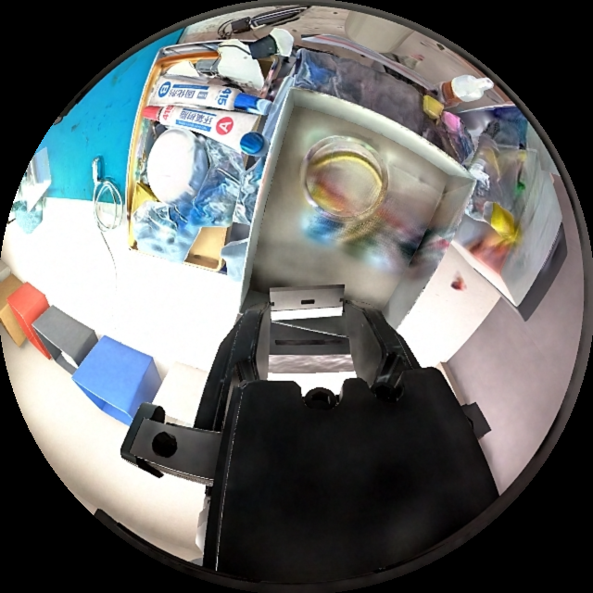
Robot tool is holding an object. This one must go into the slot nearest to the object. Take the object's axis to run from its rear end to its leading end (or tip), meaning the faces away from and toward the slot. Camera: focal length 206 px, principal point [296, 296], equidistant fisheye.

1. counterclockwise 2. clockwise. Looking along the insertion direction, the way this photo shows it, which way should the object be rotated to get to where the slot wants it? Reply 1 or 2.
2
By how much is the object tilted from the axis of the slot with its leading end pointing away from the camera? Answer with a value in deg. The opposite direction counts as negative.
-6
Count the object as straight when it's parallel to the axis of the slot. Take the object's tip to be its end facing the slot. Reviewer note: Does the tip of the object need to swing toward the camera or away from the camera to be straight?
The tip needs to swing 6° away from the camera.
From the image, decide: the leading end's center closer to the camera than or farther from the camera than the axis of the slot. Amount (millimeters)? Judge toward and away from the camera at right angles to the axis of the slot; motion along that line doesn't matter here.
Farther, 1.8 mm
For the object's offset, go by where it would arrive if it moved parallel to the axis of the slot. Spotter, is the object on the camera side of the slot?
No
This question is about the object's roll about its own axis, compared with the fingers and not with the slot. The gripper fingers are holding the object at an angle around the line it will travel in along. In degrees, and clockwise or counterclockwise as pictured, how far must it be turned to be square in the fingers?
6 degrees, clockwise
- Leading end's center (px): [307, 317]
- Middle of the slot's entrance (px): [310, 342]
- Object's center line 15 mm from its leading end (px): [308, 293]
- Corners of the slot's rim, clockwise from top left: [275, 339], [344, 339], [345, 344], [274, 345]
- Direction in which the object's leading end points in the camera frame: [0.00, 0.87, 0.49]
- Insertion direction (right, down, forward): [0.01, 0.82, 0.57]
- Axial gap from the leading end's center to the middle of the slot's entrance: 17.8 mm
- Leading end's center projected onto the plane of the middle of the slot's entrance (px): [306, 340]
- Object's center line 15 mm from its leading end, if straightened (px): [307, 295]
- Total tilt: 6°
